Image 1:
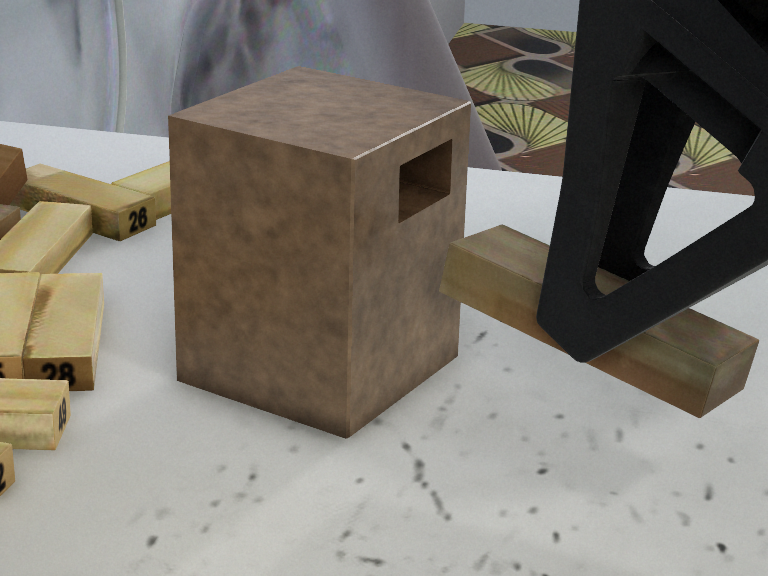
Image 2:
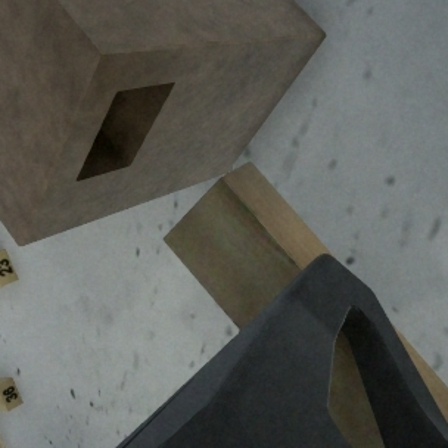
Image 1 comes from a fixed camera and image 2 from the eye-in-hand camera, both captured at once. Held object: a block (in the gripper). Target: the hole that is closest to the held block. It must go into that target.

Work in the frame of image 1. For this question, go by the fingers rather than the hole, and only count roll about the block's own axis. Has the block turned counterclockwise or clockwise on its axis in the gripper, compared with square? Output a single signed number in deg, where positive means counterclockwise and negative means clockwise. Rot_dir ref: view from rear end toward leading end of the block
6

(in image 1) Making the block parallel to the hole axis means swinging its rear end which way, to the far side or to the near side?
far side

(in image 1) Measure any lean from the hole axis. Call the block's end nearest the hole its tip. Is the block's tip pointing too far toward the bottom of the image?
No

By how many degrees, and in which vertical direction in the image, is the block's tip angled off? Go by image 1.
9° up

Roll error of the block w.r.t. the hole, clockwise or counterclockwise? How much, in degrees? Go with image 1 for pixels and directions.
clockwise, 5°
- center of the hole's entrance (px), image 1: [425, 180]
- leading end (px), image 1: [470, 256]
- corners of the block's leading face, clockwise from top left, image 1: [448, 242], [502, 223], [490, 270], [437, 292]
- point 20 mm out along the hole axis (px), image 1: [501, 198]
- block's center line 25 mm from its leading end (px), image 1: [561, 299]
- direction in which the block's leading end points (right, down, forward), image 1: [-0.78, -0.39, 0.49]
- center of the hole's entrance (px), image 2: [124, 133]
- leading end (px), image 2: [205, 200]
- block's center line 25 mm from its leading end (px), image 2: [282, 289]
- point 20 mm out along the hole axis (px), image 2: [186, 210]
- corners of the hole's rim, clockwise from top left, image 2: [117, 90], [176, 82], [129, 166], [75, 182]
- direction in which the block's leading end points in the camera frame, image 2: [-0.65, -0.76, 0.05]
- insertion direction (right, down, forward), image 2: [-0.63, -0.75, 0.21]
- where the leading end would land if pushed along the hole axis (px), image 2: [159, 144]
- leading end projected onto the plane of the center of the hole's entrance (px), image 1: [409, 240]
